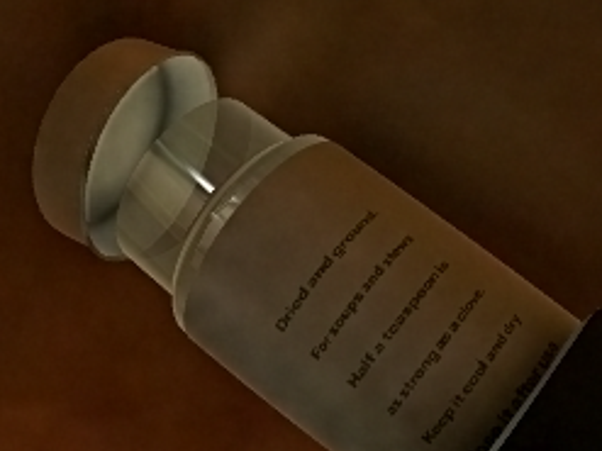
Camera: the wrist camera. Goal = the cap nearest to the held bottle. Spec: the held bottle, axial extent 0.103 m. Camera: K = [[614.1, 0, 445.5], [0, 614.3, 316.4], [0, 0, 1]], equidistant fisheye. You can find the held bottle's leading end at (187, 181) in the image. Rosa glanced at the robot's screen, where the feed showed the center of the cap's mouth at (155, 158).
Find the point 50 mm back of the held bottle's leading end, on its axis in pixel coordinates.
(396, 342)
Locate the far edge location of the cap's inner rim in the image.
(197, 178)
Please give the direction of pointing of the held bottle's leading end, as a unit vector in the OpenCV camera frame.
[-0.80, -0.60, 0.03]
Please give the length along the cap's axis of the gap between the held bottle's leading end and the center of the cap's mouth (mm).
4.7 mm
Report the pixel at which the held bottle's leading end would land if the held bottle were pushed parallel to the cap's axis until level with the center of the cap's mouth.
(168, 172)
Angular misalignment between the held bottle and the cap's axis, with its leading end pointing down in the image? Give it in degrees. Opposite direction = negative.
-12
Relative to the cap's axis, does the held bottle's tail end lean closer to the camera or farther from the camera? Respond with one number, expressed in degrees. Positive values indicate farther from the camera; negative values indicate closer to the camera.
-2
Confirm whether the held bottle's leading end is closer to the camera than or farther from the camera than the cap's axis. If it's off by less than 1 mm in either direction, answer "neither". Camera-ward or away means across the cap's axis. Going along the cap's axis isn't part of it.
Farther
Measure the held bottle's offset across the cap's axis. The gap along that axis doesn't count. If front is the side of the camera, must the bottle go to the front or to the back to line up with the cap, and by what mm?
To the front, 6.7 mm.
